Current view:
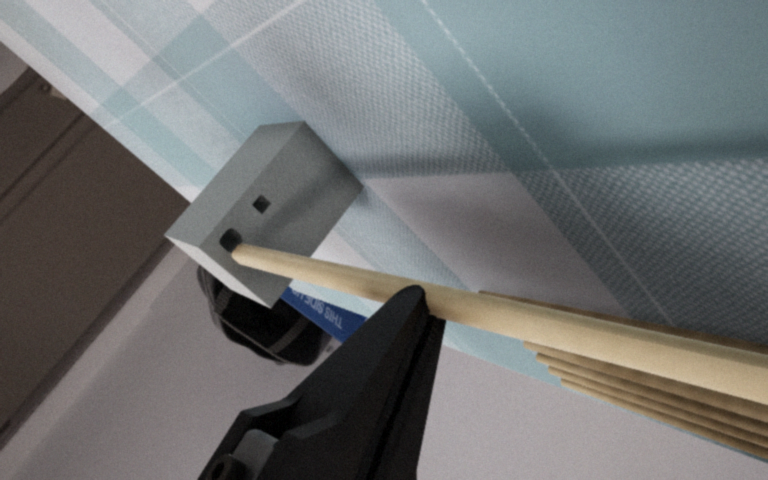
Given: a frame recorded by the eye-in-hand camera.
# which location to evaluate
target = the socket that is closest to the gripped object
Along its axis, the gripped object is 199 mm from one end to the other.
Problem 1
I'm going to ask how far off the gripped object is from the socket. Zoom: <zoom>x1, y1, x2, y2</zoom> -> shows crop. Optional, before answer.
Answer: <zoom>200, 220, 300, 320</zoom>
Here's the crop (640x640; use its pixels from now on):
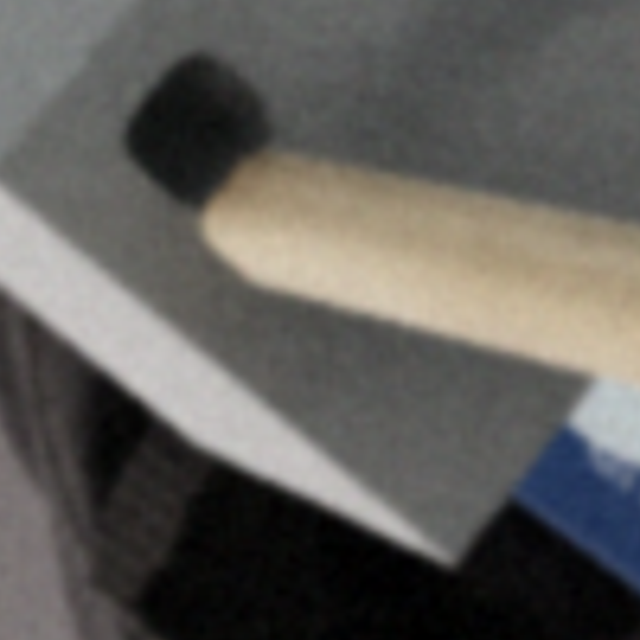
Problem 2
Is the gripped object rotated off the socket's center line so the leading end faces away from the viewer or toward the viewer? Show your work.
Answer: Leading end at [263, 216]
30 mm back along its center line: [518, 277]
If it were straight, that would be at [532, 307]
The difference has a component of 22.4 px toward the viewer
At about 21.2 px/mm, that's 22.4 / 21.2 = 1.1 mm
Its back end leans asin(1.1 / 30) = 2° that way, so its leading end points away from the viewer
Answer: away
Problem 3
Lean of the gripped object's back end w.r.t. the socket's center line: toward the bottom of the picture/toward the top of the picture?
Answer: up
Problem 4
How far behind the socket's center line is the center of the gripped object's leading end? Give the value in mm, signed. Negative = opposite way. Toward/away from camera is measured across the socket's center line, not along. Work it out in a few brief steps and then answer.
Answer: Leading end at [263, 216], socket at [201, 132]
Gap along the axis ≈ 2.4 mm
Pushed straight in, it lands at [245, 210]
Its miss has a component of 67.1 px away from the viewer
Scale that way ≈ 19.34 px/mm
Offset = 67.1 / 19.34 = 3.5 mm
Answer: +3.5
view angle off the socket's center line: 22°
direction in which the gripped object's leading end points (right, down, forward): [-0.55, -0.07, 0.83]
